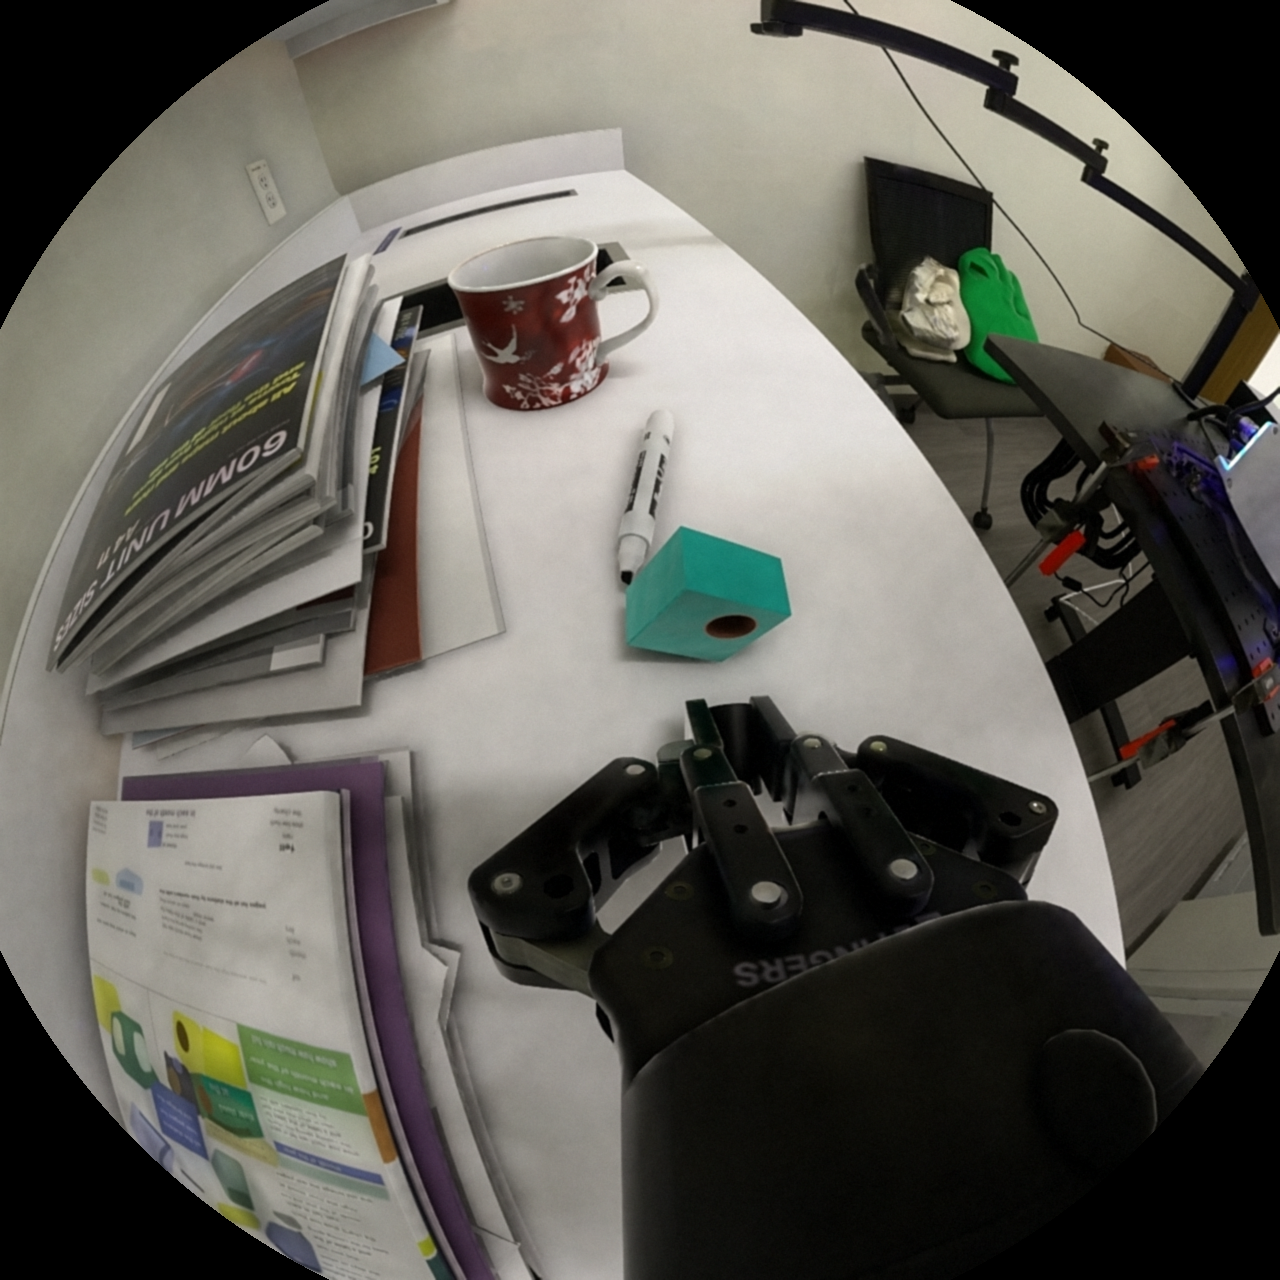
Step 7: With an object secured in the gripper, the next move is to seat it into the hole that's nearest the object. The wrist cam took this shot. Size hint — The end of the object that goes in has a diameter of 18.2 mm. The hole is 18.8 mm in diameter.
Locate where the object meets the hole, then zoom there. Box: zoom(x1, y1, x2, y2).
zoom(620, 570, 910, 860)
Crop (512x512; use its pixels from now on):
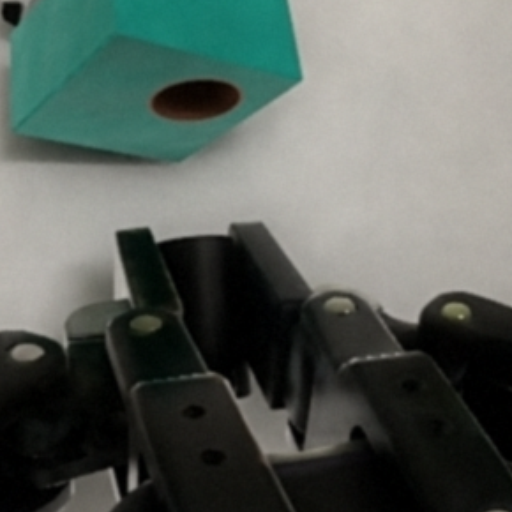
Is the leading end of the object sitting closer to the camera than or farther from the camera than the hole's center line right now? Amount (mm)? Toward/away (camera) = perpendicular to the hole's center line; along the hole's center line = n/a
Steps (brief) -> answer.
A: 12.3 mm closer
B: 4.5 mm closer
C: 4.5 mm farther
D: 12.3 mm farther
Leading end at x=193, y=240, hole at x=196, y=101
Gap along the axis ≈ 28.7 mm
Pushed straight in, it lands at x=180, y=112
Its miss has a component of 9.4 px farther from the camera
Scale that way ≈ 2.1 px/mm
Offset = 9.4 / 2.1 = 4.5 mm
Final answer: C
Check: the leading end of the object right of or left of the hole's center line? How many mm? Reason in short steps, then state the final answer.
Leading end at x=193, y=240, hole at x=196, y=101
Gap along the axis ≈ 28.7 mm
Pushed straight in, it lands at x=180, y=112
Its miss has a component of 16.4 px left
Scale that way ≈ 4.72 px/mm
Offset = 16.4 / 4.72 = 3.5 mm
Final answer: left, 3.5 mm
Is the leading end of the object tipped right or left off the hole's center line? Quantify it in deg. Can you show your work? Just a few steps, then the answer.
Leading end at x=193, y=240
20 mm back along its center line: x=201, y=339
If it were straight, that would be at x=201, y=338
The difference has a component of 0.1 px left
At about 5.1 px/mm, that's 0.1 / 5.1 = 0.0 mm
Its back end leans asin(0.0 / 20) = 0° that way
Final answer: 0°
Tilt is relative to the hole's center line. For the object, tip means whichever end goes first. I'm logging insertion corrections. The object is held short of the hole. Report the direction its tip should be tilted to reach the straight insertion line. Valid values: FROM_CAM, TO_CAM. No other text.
FROM_CAM
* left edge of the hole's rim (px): x=151, y=106
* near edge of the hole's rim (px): x=194, y=79
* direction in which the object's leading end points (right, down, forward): [-0.06, -0.96, 0.26]
